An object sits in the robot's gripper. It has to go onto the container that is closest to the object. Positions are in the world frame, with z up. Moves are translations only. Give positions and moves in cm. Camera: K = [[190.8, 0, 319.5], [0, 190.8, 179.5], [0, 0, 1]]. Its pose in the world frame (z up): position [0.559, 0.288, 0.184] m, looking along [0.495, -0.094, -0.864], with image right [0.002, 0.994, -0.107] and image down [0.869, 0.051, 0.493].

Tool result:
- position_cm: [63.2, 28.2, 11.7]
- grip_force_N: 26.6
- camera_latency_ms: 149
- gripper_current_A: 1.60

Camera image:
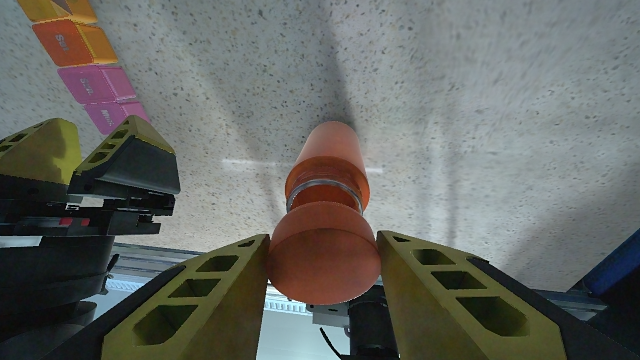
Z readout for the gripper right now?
11.7 cm
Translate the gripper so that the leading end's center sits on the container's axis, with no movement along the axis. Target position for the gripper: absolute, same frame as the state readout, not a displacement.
[62.2, 28.2, 11.7]
